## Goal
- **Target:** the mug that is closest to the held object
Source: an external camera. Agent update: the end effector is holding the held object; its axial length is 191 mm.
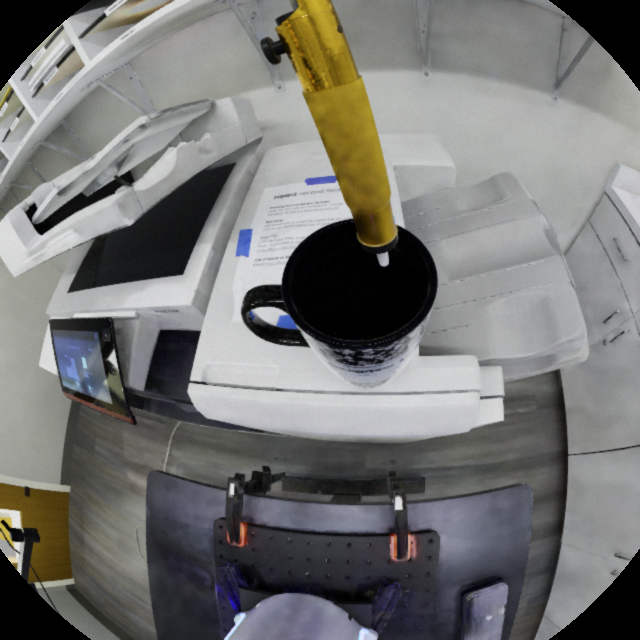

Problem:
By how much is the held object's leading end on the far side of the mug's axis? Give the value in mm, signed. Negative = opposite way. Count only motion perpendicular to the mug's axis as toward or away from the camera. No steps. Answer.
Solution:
+3.8
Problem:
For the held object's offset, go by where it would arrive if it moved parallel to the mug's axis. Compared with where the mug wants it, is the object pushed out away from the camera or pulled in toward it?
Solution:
Pushed out
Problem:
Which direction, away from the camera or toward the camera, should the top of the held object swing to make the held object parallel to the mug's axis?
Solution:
Toward
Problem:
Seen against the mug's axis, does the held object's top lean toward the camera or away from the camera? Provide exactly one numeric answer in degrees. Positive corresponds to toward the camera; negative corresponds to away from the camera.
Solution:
-2.4
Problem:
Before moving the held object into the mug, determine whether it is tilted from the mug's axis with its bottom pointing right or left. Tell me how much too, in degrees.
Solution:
7.9 degrees right
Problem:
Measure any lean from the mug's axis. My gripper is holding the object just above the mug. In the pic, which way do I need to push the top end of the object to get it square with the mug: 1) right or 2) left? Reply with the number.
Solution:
1
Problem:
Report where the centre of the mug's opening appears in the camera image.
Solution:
x=358, y=271
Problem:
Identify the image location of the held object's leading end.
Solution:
x=384, y=262
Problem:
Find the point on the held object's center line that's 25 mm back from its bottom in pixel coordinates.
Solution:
x=376, y=229
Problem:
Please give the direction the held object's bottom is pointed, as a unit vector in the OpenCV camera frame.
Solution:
[0.33, 0.46, 0.82]
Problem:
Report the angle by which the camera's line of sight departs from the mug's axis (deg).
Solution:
36.4
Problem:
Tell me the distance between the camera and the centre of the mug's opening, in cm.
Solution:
14.8 cm
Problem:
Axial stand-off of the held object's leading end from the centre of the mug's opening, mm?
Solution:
1.6 mm
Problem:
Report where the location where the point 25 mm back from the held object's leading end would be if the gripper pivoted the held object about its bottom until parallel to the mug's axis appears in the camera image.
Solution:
x=383, y=230
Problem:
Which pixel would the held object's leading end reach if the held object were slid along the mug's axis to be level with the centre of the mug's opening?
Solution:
x=384, y=264
